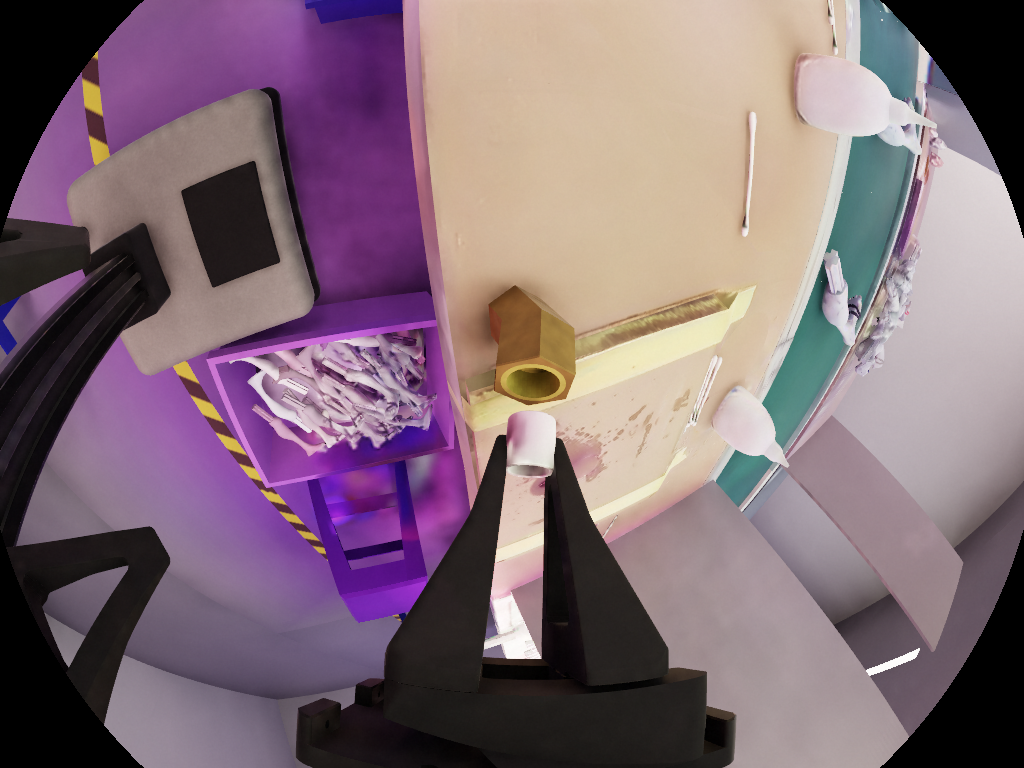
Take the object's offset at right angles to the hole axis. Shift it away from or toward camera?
Toward

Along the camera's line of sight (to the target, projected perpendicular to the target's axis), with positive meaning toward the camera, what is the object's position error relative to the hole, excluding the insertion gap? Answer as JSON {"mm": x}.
{"mm": -8.6}

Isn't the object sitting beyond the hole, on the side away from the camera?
Yes

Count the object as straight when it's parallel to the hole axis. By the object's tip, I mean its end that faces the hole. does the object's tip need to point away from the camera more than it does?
yes

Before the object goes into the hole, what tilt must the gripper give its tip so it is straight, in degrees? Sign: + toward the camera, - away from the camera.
-4°

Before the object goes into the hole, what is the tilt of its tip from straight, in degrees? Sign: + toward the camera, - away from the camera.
+4°
